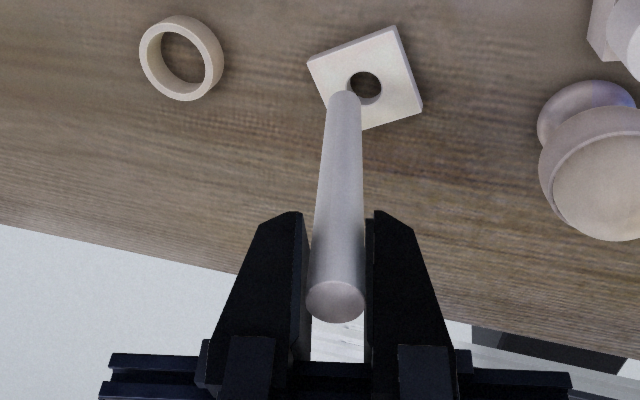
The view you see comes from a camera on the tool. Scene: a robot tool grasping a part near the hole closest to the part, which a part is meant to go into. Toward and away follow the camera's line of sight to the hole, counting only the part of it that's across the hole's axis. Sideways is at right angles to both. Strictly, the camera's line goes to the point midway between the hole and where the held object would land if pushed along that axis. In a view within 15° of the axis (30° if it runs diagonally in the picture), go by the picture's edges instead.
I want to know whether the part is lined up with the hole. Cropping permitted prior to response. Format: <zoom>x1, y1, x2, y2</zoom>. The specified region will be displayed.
<zoom>270, 50, 410, 190</zoom>
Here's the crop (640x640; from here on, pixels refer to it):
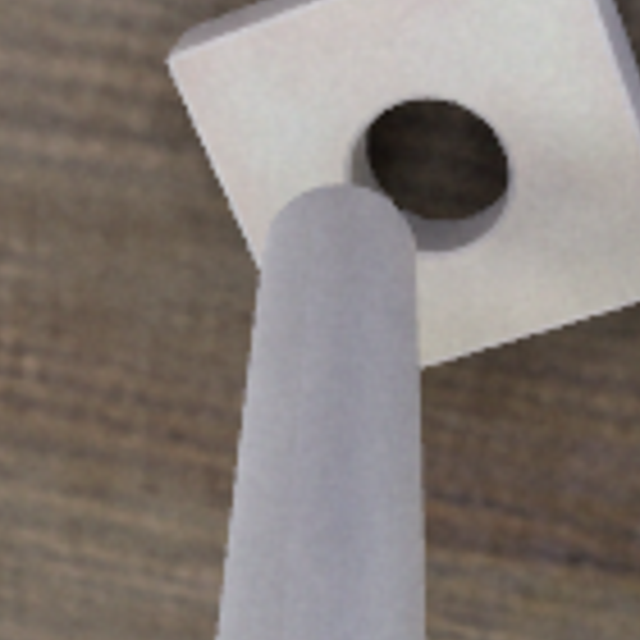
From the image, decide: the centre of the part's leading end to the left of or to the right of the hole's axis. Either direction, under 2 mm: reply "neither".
Left
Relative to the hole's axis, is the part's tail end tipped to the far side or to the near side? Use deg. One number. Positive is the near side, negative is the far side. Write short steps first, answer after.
Leading end at (339, 255)
50 mm back along its center line: (319, 521)
If it were straight, that would be at (216, 514)
The difference has a component of 31.4 px to the near side
At about 10.75 px/mm, that's 31.4 / 10.75 = 2.9 mm
Its tail end leans asin(2.9 / 50) = 3° that way, so its leading end points to the far side
Answer: 3
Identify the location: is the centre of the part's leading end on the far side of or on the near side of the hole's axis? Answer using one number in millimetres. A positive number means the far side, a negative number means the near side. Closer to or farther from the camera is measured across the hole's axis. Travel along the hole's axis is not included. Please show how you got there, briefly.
Leading end at (339, 255), hole at (429, 178)
Gap along the axis ≈ 29.0 mm
Pushed straight in, it lands at (392, 145)
Its miss has a component of 14.3 px to the near side
Scale that way ≈ 8.84 px/mm
Offset = 14.3 / 8.84 = 1.6 mm
Answer: -1.6
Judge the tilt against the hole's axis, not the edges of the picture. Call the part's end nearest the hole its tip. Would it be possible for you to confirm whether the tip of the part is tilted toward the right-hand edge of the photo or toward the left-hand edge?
It is tilted toward the left-hand edge.
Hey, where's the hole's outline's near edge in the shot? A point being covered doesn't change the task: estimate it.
(462, 107)
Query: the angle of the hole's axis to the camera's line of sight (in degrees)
24
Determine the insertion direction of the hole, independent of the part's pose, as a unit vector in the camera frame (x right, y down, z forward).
[0.23, -0.56, 0.79]
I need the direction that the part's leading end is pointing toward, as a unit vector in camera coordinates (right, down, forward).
[0.07, -0.57, 0.82]
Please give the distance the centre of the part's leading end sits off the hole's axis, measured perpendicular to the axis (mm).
5.3
